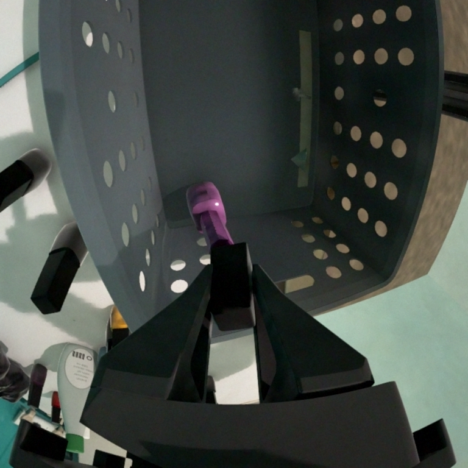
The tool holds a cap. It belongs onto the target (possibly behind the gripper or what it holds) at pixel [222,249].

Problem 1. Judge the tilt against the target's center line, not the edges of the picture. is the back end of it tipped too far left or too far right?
left
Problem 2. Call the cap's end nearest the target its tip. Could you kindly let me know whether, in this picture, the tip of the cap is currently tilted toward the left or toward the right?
The tip is tilted toward the right.
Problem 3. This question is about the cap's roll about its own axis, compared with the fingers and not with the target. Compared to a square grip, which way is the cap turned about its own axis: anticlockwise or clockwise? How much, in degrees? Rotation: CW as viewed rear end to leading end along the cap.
Anticlockwise, 12°
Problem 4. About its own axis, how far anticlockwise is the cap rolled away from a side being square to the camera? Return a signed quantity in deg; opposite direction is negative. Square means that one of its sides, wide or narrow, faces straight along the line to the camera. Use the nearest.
11
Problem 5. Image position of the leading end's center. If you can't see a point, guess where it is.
[231, 259]
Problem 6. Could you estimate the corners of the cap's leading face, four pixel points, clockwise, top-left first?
[209, 248], [246, 241], [252, 269], [218, 274]
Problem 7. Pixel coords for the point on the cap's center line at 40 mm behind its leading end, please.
[233, 320]
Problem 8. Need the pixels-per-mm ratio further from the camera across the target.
1.4
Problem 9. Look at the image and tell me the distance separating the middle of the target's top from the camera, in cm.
13.5 cm
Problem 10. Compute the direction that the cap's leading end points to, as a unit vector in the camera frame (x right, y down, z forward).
[-0.02, -0.56, 0.83]
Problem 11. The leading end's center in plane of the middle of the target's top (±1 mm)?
No
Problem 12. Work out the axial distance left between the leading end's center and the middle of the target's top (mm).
10.2 mm
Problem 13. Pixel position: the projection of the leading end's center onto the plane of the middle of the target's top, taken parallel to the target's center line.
[227, 248]
